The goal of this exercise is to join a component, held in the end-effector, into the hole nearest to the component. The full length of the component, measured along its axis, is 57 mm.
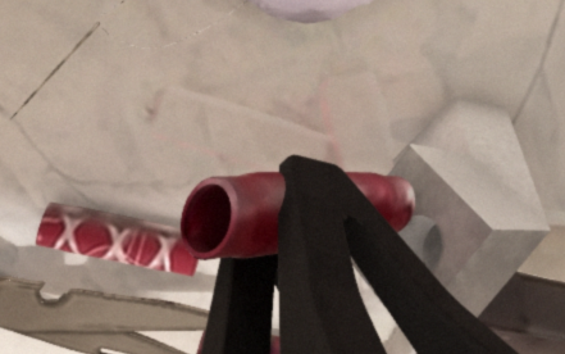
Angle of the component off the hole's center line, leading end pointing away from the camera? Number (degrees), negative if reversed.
1

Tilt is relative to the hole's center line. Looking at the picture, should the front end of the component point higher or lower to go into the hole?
lower

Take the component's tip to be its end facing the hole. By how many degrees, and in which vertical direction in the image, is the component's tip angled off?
4° up
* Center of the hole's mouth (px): x=413, y=248
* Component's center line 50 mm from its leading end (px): x=237, y=216
